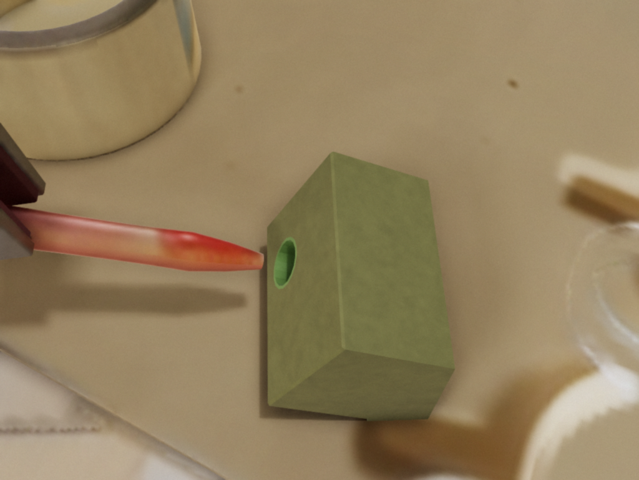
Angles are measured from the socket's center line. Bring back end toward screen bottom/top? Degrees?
Toward screen top, 4°
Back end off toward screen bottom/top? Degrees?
Toward screen bottom, 4°
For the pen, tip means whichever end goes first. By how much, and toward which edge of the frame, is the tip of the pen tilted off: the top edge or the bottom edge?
4° toward the top edge
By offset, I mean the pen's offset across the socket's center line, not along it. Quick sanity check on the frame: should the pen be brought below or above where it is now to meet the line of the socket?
Above
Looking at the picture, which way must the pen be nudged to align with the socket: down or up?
Up
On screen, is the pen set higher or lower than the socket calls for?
lower
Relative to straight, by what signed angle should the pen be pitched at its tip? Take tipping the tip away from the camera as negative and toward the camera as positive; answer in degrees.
-7°
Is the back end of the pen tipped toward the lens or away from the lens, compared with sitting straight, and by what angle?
Away from the lens, 7°
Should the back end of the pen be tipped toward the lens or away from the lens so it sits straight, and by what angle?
Toward the lens, 7°
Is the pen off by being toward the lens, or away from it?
Toward the lens, 2.8 mm.
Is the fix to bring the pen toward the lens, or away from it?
Away from the lens, 2.8 mm.
